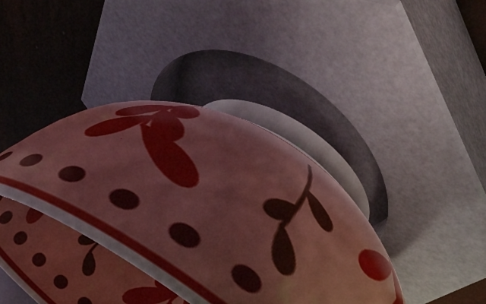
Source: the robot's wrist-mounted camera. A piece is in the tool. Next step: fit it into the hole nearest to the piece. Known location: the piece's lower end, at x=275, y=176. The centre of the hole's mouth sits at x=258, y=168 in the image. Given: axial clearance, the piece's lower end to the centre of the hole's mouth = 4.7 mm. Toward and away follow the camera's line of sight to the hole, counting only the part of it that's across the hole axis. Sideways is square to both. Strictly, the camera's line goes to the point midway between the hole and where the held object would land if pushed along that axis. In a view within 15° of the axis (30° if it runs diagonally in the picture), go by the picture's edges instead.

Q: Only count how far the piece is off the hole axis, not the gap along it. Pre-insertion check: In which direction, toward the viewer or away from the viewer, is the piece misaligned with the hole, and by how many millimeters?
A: Toward the viewer, 8.5 mm

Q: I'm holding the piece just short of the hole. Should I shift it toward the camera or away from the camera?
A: I should shift it away from the camera.

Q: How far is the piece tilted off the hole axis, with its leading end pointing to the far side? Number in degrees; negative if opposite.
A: -6

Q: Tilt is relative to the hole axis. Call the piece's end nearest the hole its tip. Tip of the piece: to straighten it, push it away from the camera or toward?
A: Away

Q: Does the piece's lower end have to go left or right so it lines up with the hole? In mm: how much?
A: left, 5.1 mm

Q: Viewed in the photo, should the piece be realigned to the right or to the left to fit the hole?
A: Left
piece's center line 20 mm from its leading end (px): x=237, y=231
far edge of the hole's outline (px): x=218, y=221
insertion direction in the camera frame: [0.53, -0.61, 0.59]
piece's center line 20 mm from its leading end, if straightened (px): x=236, y=226
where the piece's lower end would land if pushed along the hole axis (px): x=283, y=165
